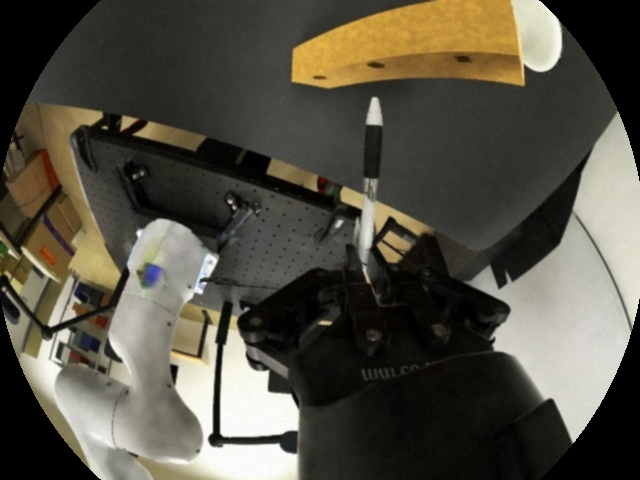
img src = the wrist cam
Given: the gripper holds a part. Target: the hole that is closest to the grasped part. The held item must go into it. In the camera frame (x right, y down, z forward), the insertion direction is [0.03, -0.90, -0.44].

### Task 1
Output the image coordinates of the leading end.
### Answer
(375, 97)

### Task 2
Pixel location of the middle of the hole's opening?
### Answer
(376, 65)

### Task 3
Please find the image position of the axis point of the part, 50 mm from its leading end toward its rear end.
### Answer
(371, 172)

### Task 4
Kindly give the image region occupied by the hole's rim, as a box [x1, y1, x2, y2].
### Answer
[366, 62, 385, 68]

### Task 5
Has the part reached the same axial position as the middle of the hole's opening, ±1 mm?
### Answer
no

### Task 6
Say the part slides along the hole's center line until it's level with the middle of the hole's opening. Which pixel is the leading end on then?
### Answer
(376, 61)

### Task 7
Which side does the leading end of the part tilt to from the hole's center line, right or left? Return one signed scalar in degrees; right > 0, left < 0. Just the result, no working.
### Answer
-1

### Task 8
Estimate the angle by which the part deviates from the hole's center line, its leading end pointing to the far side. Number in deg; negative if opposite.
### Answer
-1

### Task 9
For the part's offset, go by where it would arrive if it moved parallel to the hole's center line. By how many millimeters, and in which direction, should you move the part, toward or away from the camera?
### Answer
9.2 mm away from the camera
